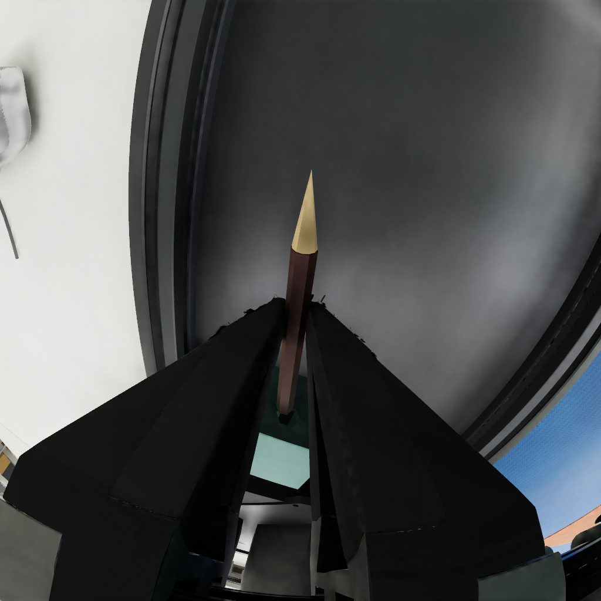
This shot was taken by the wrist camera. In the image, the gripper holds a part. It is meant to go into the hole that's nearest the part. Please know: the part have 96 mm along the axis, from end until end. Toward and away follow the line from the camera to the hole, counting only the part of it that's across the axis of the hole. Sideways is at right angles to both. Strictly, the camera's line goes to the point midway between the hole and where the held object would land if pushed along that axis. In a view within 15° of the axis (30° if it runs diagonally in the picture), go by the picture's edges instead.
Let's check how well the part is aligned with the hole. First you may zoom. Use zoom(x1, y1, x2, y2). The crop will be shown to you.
zoom(240, 360, 340, 460)
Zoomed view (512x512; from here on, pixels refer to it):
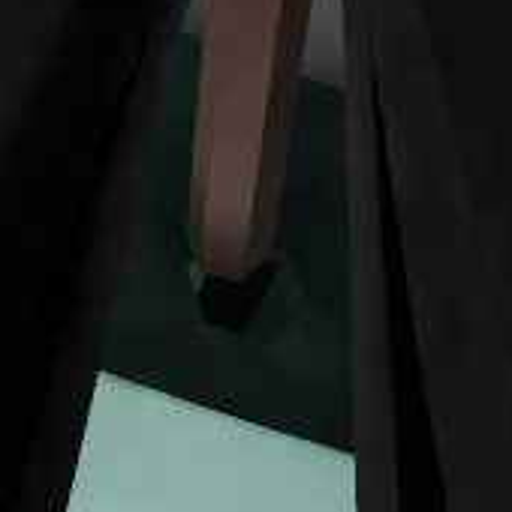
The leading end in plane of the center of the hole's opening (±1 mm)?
Yes
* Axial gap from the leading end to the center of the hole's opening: 0.7 mm
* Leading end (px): (228, 248)
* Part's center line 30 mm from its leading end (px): (258, 25)
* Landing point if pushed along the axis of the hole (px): (225, 252)
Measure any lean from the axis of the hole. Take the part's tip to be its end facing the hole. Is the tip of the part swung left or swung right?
It's swung right.
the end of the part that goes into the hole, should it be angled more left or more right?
left
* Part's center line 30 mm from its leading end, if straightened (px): (350, 13)
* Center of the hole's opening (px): (247, 287)
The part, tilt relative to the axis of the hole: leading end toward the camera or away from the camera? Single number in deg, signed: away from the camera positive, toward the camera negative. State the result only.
+8.7
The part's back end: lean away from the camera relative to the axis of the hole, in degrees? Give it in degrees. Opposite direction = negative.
-8.7
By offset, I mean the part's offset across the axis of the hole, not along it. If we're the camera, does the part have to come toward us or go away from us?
toward us
